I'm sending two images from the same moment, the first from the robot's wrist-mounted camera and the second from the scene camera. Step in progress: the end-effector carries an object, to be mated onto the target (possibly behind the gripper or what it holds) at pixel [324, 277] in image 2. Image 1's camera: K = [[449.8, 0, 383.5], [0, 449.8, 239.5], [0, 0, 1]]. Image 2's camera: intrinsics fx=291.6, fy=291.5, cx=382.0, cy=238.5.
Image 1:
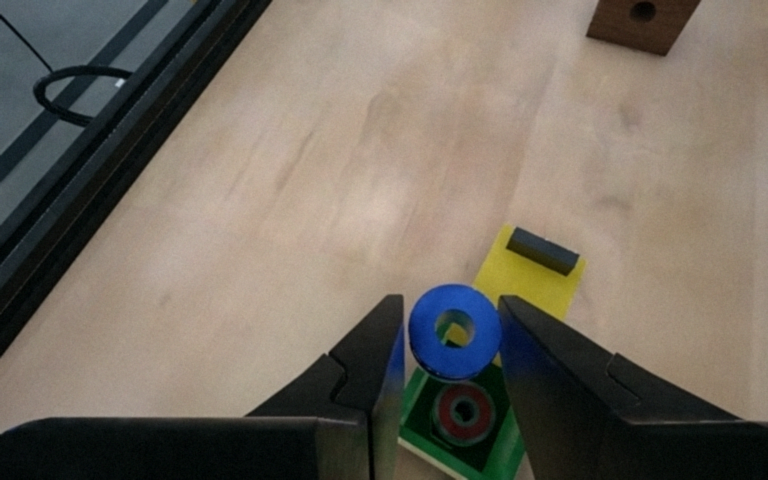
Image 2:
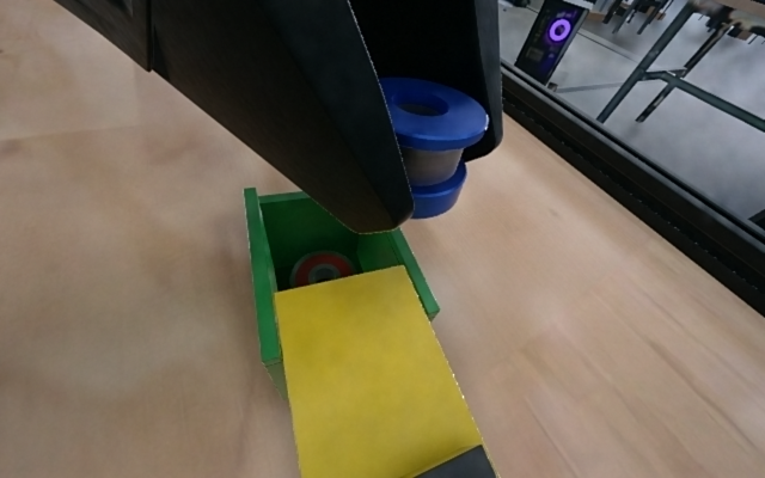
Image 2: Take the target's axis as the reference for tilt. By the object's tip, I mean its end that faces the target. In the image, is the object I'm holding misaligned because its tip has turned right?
Yes

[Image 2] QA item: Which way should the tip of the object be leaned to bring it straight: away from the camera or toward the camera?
The tip should be leaned 4° away from the camera.

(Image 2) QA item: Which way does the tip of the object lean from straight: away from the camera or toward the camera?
The tip leans 4° toward the camera.

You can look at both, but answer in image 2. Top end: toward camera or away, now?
away

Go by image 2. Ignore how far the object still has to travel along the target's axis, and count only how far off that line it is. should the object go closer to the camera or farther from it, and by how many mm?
farther from the camera, 1 mm

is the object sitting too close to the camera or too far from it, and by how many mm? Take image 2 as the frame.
too close to the camera, 1 mm

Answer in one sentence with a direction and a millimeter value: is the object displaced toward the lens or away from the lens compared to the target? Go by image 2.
It is displaced 1 mm toward the lens.

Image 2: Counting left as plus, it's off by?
-14 mm

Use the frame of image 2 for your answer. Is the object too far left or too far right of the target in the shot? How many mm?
Right, 14 mm
